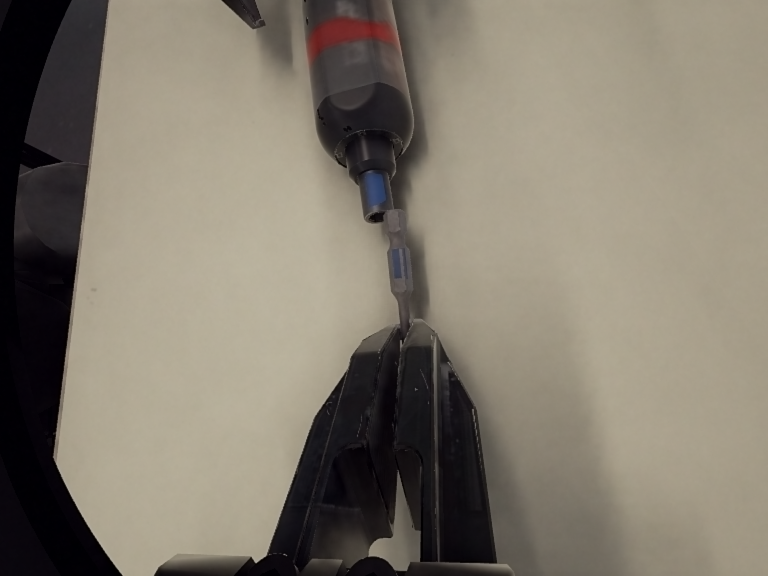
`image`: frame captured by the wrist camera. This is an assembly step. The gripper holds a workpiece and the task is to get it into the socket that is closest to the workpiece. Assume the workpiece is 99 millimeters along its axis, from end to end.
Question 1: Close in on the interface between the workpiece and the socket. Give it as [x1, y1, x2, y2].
[290, 150, 460, 320]
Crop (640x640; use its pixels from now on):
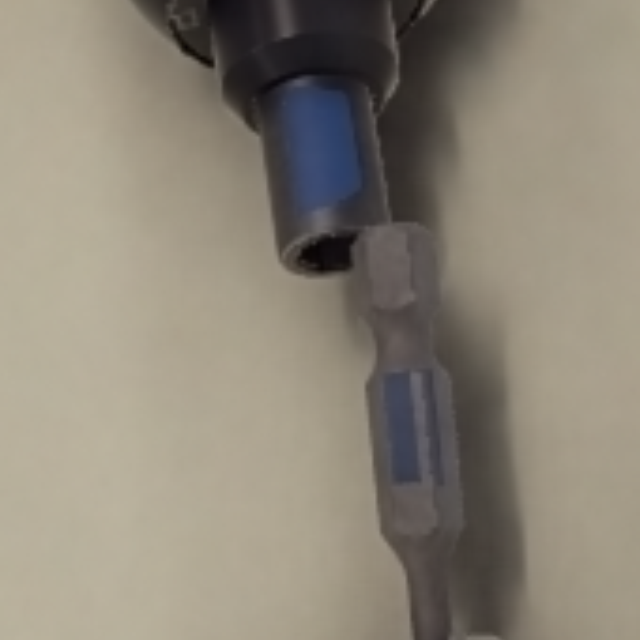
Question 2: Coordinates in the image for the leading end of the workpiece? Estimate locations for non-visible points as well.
(391, 230)
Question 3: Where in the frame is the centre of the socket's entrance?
(337, 254)
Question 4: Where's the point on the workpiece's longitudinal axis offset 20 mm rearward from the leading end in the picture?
(415, 466)
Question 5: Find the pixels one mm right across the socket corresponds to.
11.4
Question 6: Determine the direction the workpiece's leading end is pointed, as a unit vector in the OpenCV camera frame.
[-0.10, -0.99, 0.02]
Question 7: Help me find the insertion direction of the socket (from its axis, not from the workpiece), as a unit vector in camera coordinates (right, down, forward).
[-0.15, -0.97, 0.22]
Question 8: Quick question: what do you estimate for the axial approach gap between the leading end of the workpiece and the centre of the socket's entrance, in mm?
0.8 mm
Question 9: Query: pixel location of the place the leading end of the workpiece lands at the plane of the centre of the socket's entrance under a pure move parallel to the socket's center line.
(389, 221)
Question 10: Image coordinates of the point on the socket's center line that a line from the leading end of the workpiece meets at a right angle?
(338, 263)
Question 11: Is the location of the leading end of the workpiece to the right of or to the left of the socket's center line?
Right
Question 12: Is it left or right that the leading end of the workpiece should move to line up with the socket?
Left
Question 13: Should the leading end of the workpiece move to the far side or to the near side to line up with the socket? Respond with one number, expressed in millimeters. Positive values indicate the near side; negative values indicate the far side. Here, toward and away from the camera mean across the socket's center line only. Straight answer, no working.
-5.0
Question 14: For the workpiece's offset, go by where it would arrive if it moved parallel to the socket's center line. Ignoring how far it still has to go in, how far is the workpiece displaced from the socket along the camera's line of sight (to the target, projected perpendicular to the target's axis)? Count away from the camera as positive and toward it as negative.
-5.0 mm
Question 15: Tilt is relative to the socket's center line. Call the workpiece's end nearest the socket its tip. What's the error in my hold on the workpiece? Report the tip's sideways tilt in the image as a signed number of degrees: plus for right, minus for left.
3°
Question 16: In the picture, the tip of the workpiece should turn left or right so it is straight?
left
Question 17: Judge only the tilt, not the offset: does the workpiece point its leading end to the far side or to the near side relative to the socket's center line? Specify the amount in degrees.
Near side, 11 degrees
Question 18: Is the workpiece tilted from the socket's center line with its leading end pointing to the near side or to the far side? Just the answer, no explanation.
Near side
